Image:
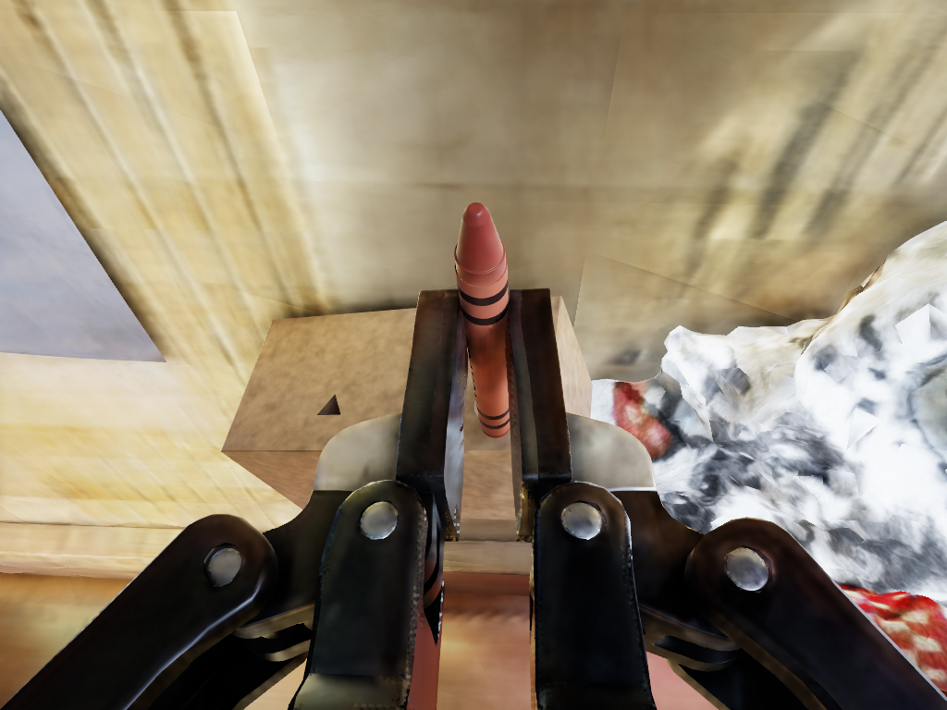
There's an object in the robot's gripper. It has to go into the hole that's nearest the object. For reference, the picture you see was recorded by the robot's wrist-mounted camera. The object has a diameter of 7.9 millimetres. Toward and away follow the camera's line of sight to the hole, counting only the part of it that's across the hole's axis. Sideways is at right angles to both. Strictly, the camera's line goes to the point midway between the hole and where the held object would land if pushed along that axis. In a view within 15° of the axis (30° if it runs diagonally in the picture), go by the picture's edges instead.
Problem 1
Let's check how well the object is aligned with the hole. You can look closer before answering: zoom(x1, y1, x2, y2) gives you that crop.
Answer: zoom(410, 360, 570, 520)
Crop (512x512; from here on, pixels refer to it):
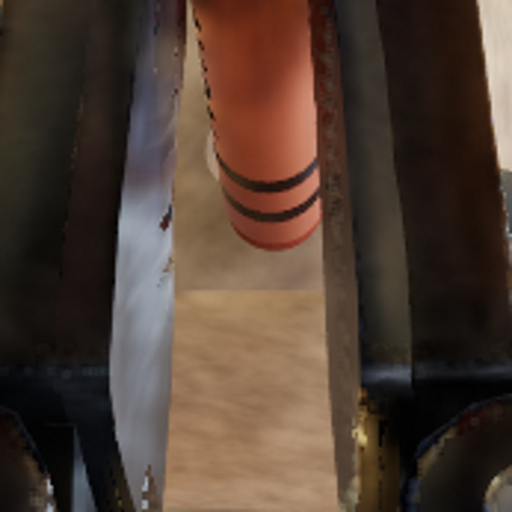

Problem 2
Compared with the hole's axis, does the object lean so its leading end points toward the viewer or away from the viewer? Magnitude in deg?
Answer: 15.9 degrees away

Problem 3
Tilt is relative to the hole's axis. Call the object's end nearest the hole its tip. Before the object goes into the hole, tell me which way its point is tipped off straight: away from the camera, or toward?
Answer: Away

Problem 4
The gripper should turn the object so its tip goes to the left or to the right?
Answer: So the tip goes to the right.

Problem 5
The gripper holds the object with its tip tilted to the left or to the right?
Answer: The tip is tilted to the left.

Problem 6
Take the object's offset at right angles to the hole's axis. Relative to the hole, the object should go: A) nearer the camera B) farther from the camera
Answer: B

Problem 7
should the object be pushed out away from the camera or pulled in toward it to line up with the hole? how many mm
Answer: pushed out away from the camera, 8.5 mm
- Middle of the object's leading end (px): [275, 207]
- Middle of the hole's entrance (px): [259, 141]
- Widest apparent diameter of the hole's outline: 114 px
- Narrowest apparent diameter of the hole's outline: 93 px
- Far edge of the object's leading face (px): [253, 167]
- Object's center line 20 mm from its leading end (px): [266, 112]
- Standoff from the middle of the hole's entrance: 3.5 mm
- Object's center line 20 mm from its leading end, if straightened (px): [192, 75]
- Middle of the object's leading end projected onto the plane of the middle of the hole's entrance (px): [288, 228]
